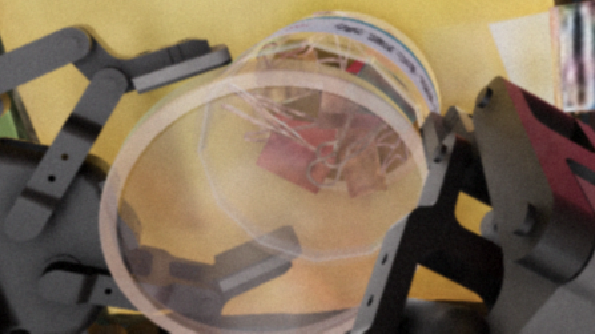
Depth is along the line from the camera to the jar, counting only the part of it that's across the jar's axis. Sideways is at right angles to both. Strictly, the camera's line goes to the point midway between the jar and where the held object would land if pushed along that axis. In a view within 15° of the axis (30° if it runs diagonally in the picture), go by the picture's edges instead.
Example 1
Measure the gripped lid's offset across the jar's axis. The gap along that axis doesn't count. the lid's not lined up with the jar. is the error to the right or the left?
to the left

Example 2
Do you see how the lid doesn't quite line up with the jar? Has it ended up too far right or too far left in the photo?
It's ended up too far left.

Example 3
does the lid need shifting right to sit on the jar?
yes

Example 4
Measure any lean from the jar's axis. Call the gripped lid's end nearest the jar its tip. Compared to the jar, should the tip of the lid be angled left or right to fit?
Right.
